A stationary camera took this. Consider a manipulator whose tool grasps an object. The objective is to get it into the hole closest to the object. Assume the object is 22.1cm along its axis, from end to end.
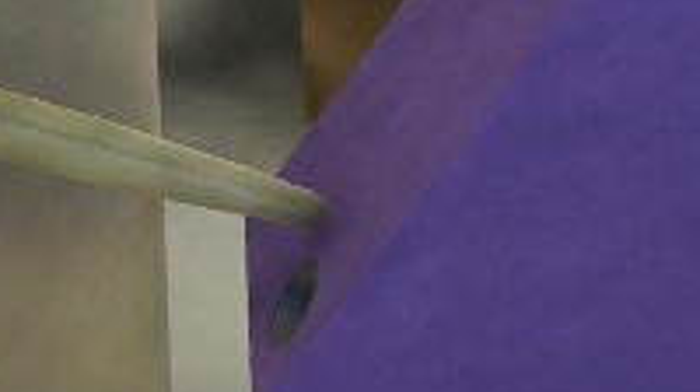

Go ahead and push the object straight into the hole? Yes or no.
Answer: No. Tilt the object's back end 11° toward the top of the picture, pivoting on its leading end. Shift the object 6 mm toward the bottom of the picture. Then push it straight in.
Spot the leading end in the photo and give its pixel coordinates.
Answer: (320, 212)
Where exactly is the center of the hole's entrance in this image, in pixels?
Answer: (293, 304)
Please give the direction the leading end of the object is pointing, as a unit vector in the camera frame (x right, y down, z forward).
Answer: [0.88, 0.27, 0.38]
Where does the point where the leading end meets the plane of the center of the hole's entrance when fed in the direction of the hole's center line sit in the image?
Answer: (335, 219)
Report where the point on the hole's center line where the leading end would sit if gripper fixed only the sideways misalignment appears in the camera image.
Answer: (278, 296)
